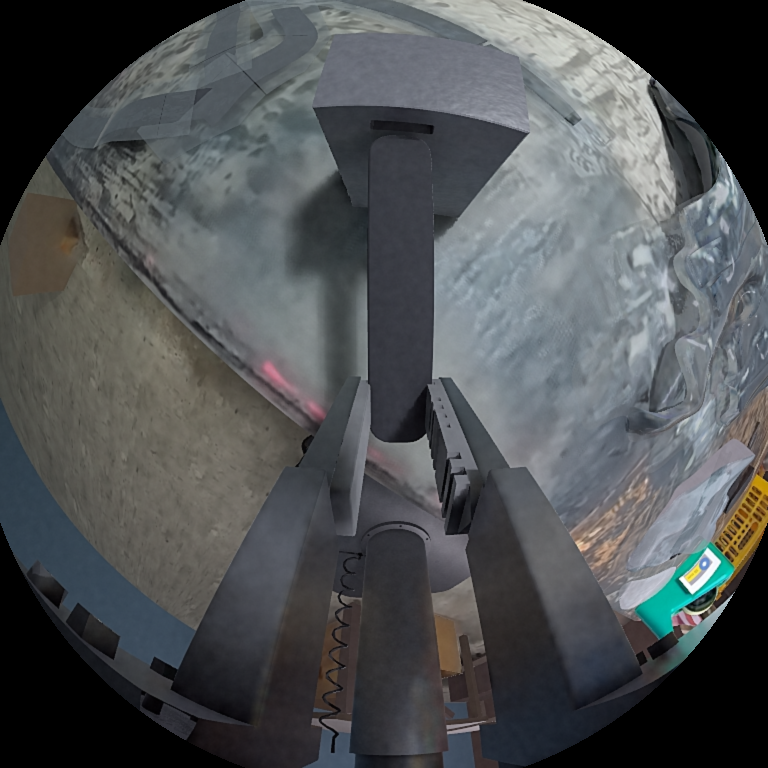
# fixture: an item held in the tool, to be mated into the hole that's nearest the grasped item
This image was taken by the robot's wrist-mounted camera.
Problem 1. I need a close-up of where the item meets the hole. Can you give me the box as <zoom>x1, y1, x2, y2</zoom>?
<zoom>320, 60, 600, 340</zoom>
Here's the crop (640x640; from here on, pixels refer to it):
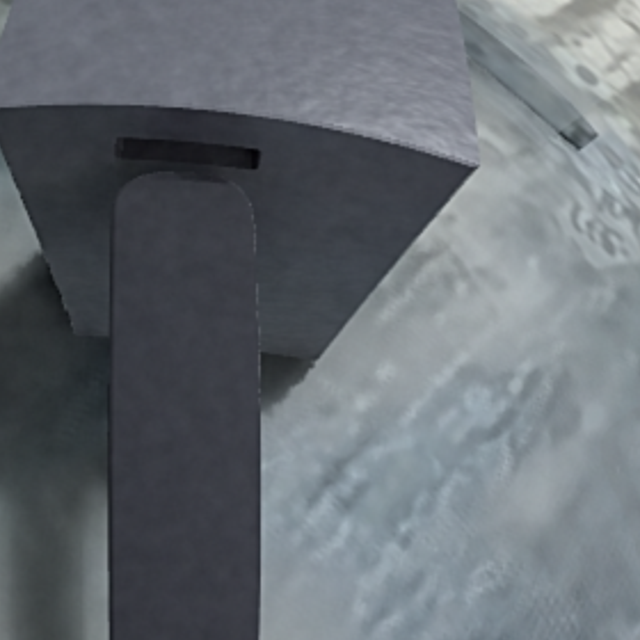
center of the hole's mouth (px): (186, 152)
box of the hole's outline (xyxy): [111, 137, 263, 170]
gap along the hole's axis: 0.0034 m
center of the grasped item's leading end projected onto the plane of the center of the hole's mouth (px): (183, 160)

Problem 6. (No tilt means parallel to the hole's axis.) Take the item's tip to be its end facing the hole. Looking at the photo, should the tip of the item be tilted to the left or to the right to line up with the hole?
To the right.

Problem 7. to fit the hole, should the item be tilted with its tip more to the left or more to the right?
right

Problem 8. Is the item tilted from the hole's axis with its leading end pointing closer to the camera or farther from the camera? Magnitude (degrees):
farther, 1°

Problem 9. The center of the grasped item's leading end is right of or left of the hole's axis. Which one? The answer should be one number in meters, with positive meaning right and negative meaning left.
-0.0003
